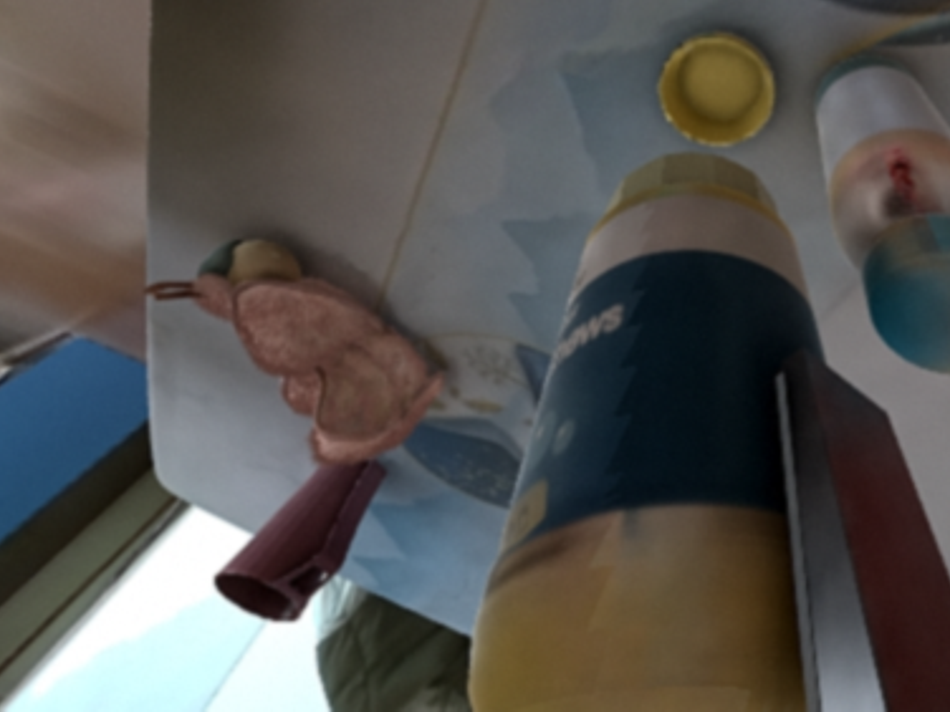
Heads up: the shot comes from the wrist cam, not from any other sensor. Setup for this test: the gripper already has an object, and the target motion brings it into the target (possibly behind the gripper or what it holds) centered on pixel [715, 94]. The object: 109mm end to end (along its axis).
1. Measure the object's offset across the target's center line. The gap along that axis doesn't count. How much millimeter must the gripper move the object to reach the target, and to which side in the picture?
5 mm to the left
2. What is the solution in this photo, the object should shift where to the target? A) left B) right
A
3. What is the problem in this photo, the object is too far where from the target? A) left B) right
B
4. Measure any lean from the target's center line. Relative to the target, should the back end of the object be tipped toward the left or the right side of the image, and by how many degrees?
Toward the left side, 10 degrees
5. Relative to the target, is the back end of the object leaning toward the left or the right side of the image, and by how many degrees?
Toward the right side, 10 degrees
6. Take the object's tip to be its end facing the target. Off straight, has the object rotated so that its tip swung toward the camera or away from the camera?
Toward the camera
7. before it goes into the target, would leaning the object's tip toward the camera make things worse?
yes
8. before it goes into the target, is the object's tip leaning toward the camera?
yes
